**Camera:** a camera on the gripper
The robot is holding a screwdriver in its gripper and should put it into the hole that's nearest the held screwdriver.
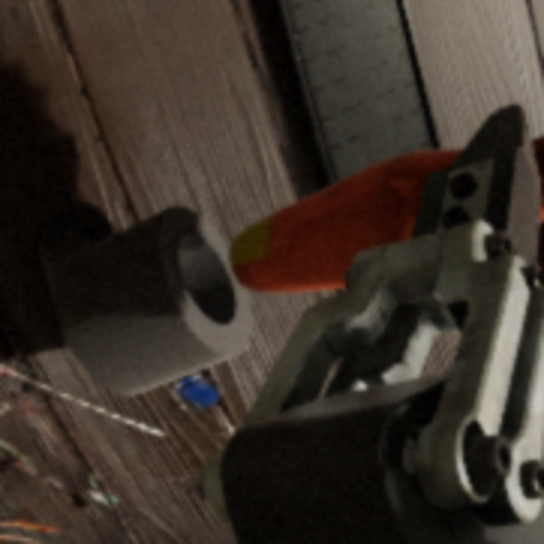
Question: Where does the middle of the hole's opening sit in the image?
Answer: x=208, y=279
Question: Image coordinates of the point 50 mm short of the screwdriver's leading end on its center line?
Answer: x=398, y=220
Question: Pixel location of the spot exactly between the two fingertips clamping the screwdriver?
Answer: x=529, y=147
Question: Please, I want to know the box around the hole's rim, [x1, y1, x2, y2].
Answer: [178, 234, 236, 325]
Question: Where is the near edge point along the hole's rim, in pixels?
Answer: x=187, y=288
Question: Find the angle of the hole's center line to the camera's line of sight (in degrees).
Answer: 63°
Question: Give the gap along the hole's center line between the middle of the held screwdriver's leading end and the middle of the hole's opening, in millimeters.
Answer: 12.1 mm
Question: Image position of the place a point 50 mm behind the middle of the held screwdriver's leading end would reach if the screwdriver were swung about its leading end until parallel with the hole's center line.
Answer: x=401, y=191
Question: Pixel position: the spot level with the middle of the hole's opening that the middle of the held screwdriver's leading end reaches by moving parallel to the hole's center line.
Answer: x=205, y=279
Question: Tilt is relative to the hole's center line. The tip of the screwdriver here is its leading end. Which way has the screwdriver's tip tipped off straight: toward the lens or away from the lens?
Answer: Away from the lens, by 12°.
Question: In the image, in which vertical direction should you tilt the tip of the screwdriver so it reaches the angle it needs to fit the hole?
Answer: Down
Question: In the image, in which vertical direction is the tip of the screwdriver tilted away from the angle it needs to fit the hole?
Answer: Up
